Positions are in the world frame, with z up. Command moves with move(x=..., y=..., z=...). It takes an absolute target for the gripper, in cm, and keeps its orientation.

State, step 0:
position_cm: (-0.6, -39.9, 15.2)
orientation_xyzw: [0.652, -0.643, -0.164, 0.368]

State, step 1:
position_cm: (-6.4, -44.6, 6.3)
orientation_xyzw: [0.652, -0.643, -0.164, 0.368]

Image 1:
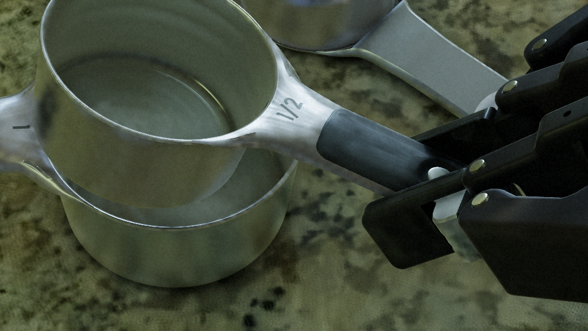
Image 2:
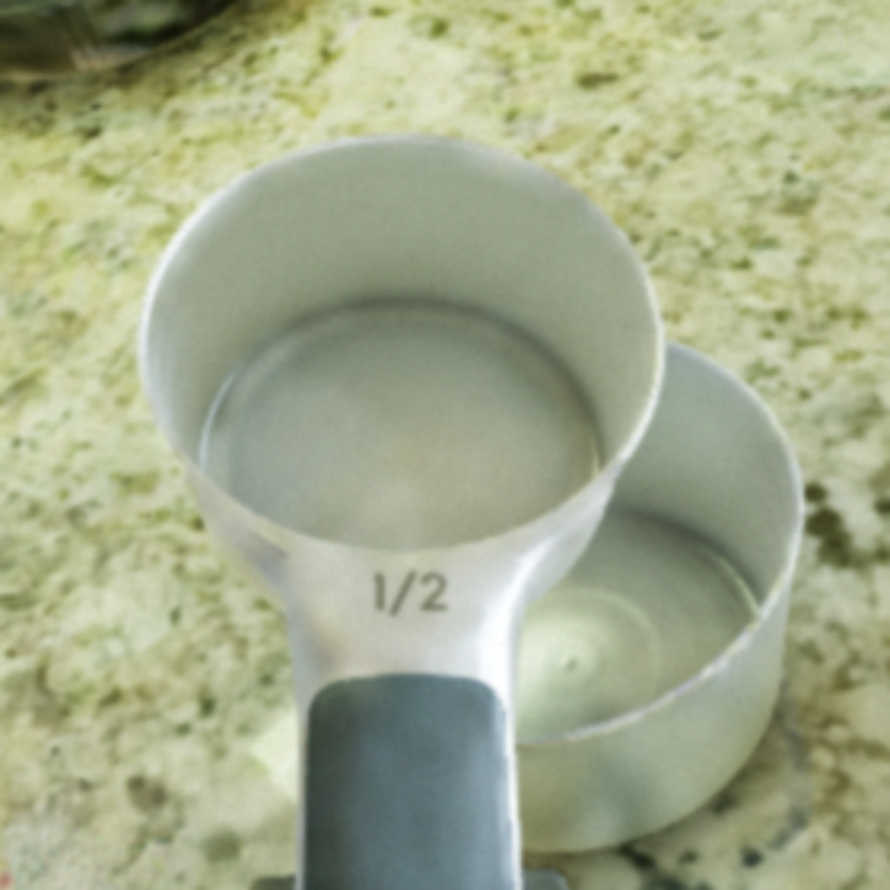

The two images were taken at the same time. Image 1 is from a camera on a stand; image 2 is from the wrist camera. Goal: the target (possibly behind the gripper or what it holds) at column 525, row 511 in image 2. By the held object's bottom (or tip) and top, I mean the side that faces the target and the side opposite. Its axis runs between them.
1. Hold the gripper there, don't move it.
move(x=-6.4, y=-44.6, z=6.3)
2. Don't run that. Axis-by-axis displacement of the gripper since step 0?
(-5.8, -4.7, -8.9)
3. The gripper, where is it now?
(-6.4, -44.6, 6.3)
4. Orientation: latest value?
[0.652, -0.643, -0.164, 0.368]
